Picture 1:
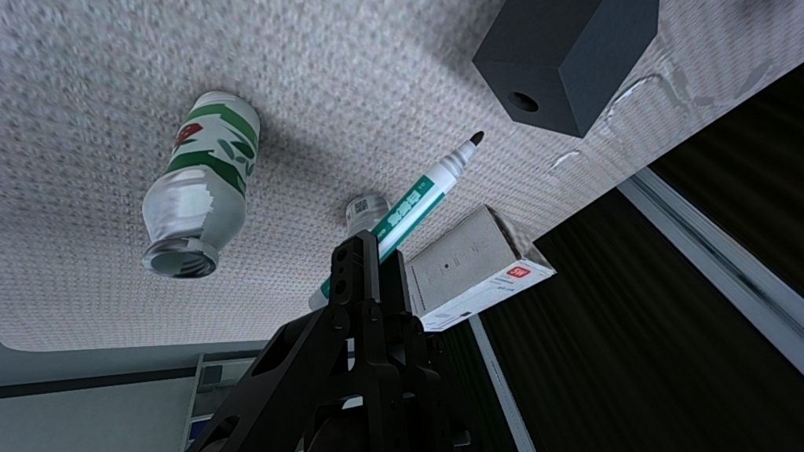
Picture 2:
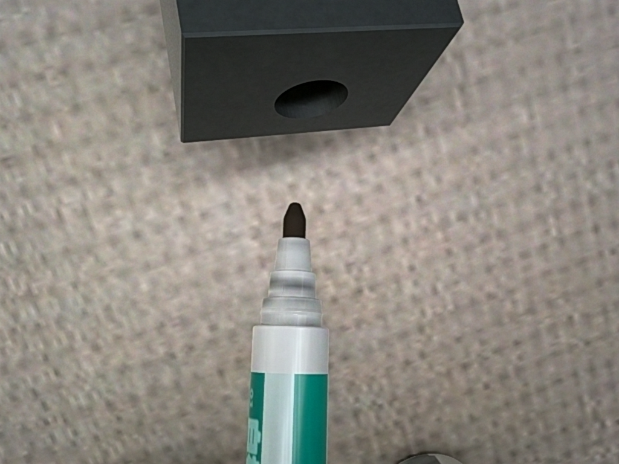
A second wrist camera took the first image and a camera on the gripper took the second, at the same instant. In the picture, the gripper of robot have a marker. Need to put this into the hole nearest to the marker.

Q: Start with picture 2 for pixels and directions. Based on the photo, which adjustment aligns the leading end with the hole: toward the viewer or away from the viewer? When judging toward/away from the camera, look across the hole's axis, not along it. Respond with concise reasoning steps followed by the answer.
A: Picture 2: leading end at [295, 203], hole at [311, 100]
Picture 1: leading end at [483, 131], hole at [522, 102]
Let g be the gap along the axis, d the offset away from picture 2's camera, and s the offset to the right in picture 2
s ≈ -8.0 mm
In picture 2 it looks 20.4 mm out along the axis: 0.89 g + 0.46 d + 0.02 s = 20.4
In picture 1 it looks -8.7 mm across the axis (right is positive): -0.62 d + 0.78 s = -8.7
Solving: g = 21.1 mm, d = 4.0 mm
Answer: toward
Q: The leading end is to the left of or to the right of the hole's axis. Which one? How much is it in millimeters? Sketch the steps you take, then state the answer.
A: Leading end at [295, 203], hole at [311, 100]
Gap along the axis ≈ 21.1 mm
Pushed straight in, it lands at [277, 115]
Its miss has a component of 35.8 px to the left
Scale that way ≈ 4.49 px/mm
Offset = 35.8 / 4.49 = 8.0 mm
Answer: left, 8.0 mm
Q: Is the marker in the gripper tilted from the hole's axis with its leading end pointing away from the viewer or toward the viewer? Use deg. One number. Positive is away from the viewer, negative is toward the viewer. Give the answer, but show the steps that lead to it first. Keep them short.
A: If it were straight, the marker would be seen about 72° from end-on
It's seen about 75° from end-on
Its tail end leans 75 - 72 = 3° away from the viewer, so its leading end points toward the viewer
Answer: -3
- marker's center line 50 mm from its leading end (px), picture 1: [415, 204]
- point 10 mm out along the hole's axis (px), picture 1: [510, 121]
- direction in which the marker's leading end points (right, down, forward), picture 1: [0.68, -0.73, -0.11]
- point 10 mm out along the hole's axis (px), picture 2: [320, 141]
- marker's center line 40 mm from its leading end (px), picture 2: [288, 394]
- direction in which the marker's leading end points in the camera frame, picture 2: [0.03, -0.98, 0.21]
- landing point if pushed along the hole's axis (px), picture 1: [507, 92]
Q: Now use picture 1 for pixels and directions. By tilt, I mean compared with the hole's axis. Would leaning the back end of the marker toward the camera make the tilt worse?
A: Yes
